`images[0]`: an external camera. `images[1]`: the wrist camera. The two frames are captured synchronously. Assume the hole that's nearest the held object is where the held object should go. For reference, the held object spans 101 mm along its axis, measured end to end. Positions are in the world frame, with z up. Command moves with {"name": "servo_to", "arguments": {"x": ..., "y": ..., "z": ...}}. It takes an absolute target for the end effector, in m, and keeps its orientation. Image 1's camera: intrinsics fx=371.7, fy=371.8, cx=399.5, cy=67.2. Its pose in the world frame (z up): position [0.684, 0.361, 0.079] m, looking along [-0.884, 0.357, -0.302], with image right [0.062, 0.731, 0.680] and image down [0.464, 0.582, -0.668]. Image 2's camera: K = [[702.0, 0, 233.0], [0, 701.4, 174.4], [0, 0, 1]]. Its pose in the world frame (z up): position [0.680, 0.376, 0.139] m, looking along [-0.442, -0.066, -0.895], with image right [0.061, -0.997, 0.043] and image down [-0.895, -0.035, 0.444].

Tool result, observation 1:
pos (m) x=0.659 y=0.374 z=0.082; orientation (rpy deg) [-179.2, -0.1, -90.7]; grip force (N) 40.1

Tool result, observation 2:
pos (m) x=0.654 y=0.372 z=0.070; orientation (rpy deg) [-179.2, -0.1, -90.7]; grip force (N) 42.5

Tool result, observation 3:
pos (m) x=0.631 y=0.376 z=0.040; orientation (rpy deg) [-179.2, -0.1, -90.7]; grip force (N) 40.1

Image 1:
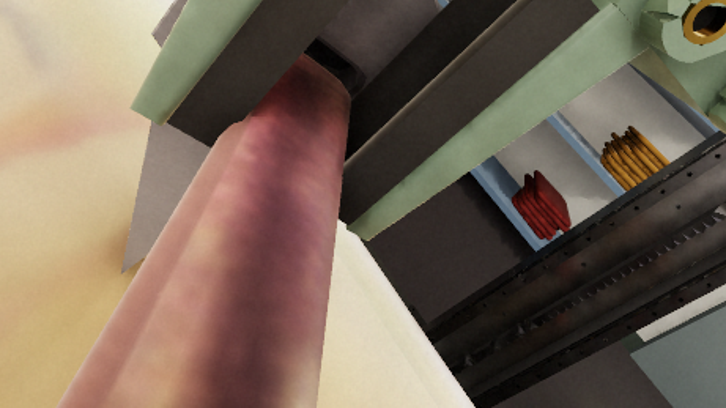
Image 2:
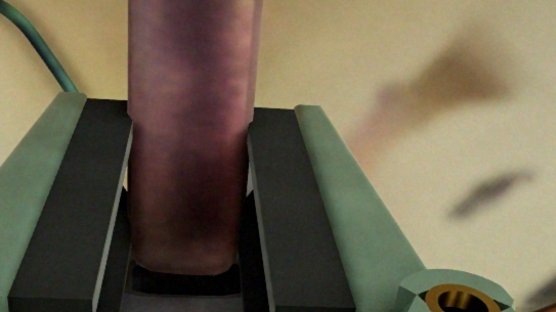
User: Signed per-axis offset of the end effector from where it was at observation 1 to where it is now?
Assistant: x=-0.028 y=0.002 z=-0.042
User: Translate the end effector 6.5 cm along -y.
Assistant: {"name": "servo_to", "arguments": {"x": 0.631, "y": 0.311, "z": 0.040}}
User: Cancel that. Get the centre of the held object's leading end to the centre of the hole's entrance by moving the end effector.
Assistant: {"name": "servo_to", "arguments": {"x": 0.631, "y": 0.376, "z": 0.043}}
